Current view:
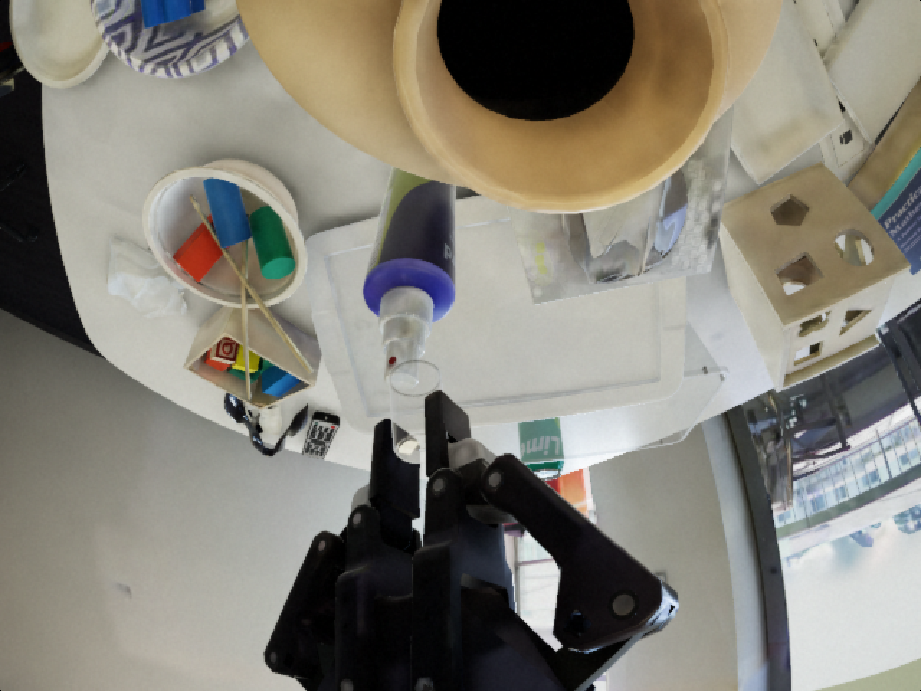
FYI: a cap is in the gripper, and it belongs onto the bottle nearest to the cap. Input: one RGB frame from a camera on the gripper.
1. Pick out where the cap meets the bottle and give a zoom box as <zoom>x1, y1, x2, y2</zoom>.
<zoom>340, 310, 500, 470</zoom>
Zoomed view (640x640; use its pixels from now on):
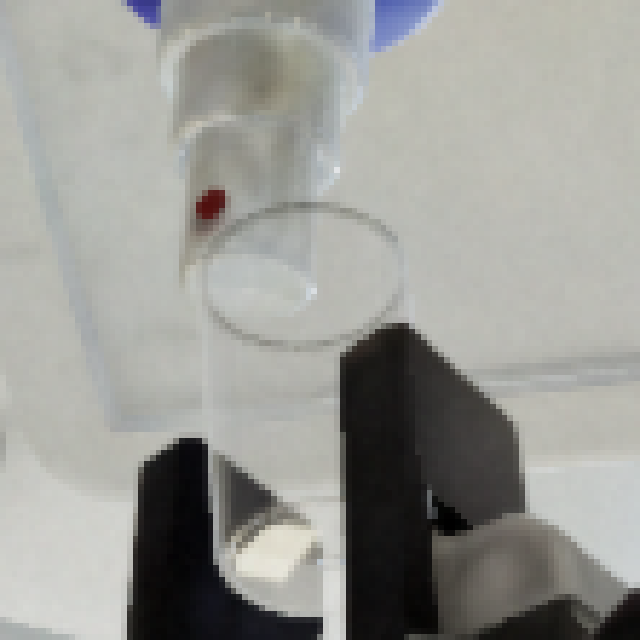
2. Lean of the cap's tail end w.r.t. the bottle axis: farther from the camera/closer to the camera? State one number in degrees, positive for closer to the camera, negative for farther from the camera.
+14
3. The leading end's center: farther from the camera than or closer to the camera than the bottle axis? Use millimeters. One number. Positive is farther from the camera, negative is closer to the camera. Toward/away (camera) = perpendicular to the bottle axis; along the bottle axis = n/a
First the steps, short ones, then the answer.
Leading end at (303, 278), bottle at (245, 289)
Gap along the axis ≈ 4.5 mm
Pushed straight on, it lands at (305, 243)
Its miss has a component of 51.2 px closer to the camera
Scale that way ≈ 4.51 px/mm
Offset = 51.2 / 4.51 = 11.4 mm
Final answer: -11.4
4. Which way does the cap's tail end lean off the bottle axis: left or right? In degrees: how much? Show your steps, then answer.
Leading end at (303, 278)
30 mm back along its center line: (324, 503)
If it were straight, that would be at (287, 537)
The difference has a component of 32.6 px right
At about 10.24 px/mm, that's 32.6 / 10.24 = 3.2 mm
Its tail end leans asin(3.2 / 30) = 6° that way, so its leading end points left
Final answer: 6° right
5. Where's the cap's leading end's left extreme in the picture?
(197, 277)
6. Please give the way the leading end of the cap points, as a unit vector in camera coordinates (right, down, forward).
[-0.14, -0.66, 0.74]
